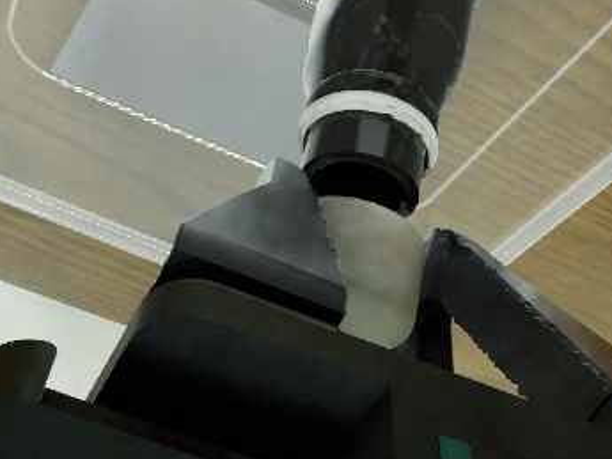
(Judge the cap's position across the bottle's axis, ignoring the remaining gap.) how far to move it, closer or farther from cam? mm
closer, 3 mm
